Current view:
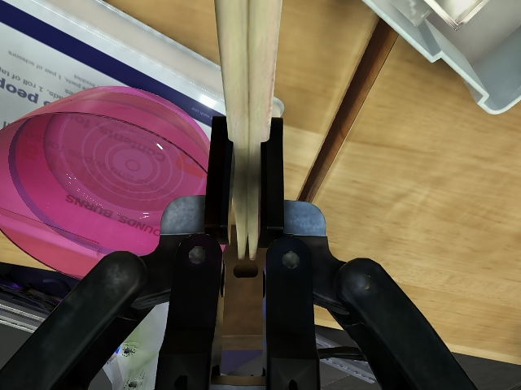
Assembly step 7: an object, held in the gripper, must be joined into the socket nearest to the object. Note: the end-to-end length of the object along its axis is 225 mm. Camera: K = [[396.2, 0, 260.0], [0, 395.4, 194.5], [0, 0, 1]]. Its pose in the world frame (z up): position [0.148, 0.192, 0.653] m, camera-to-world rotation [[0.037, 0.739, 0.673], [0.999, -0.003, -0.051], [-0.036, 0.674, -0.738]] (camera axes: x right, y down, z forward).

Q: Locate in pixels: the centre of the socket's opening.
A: (245, 271)
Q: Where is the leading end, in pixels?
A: (246, 257)
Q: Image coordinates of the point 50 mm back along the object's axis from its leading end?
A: (247, 231)
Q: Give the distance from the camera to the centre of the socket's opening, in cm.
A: 24.3 cm
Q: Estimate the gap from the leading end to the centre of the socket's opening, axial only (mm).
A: 1.6 mm
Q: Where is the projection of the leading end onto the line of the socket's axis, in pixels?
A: (245, 270)
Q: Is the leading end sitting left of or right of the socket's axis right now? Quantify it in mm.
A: right, 2.2 mm
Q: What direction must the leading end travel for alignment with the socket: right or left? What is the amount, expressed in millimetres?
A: left, 2.2 mm
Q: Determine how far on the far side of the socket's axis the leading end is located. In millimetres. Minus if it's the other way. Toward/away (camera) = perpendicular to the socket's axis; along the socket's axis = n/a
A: 7.5
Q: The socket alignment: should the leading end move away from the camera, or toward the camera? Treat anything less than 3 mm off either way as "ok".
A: toward
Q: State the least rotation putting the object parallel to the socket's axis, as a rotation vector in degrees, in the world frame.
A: [1, -9, 5]
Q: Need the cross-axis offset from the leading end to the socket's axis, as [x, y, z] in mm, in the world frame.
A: [2.0, -0.5, 7.6]
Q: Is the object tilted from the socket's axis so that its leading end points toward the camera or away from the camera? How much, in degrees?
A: away, 9.5 degrees
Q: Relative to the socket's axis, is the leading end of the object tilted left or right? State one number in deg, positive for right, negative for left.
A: -2.9
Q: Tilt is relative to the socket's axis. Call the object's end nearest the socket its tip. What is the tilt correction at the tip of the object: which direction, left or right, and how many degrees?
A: Right, 2.9°
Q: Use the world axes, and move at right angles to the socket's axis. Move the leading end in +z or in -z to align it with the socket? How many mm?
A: +z, 7.6 mm
